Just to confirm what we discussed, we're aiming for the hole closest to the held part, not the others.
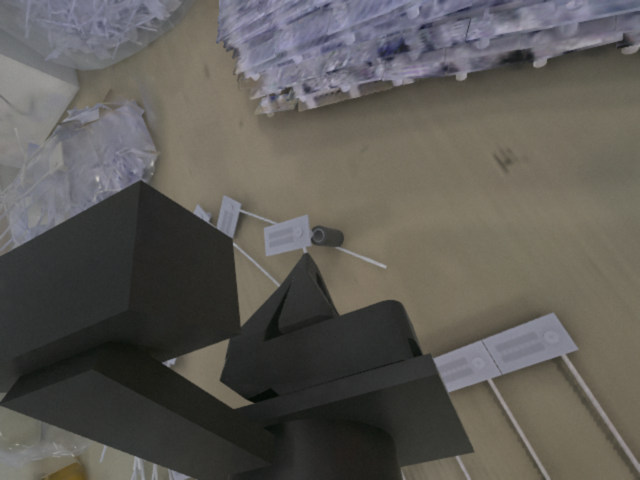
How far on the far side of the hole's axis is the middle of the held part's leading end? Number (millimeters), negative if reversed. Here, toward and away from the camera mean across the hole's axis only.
0.5
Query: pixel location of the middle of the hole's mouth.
[318, 235]
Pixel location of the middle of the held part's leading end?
[309, 234]
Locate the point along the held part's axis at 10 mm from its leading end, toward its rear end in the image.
[299, 232]
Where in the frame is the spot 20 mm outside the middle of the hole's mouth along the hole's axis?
[303, 232]
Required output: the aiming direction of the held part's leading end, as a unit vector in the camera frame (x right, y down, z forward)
[0.57, 0.10, 0.82]
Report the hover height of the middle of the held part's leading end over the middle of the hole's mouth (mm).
11.5 mm
